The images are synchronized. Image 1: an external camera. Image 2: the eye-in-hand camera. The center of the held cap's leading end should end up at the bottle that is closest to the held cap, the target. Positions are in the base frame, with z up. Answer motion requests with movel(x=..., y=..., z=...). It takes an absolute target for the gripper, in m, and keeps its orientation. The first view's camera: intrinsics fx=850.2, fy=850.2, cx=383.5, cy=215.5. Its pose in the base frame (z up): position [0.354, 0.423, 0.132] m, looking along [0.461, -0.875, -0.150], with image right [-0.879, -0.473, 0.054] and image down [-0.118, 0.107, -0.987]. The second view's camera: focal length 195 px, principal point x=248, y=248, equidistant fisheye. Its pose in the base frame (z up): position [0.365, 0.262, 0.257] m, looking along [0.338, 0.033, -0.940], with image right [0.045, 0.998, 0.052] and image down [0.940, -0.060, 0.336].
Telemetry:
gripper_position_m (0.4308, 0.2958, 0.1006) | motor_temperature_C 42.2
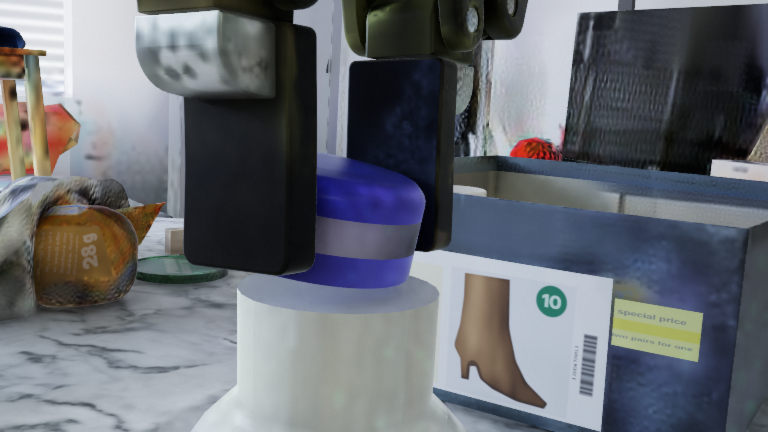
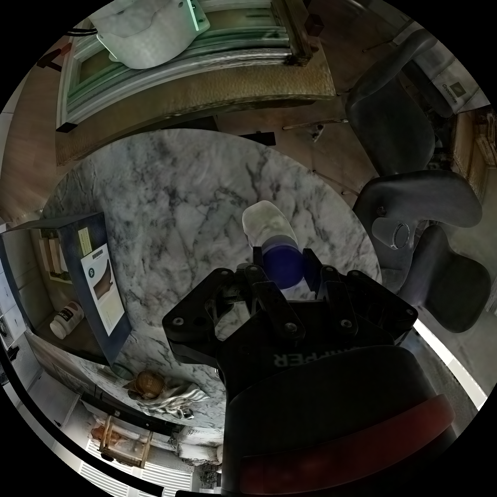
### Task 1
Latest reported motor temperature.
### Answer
42.2 C

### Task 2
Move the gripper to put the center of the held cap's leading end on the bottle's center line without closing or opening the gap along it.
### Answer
movel(x=0.4230, y=0.2959, z=0.1006)
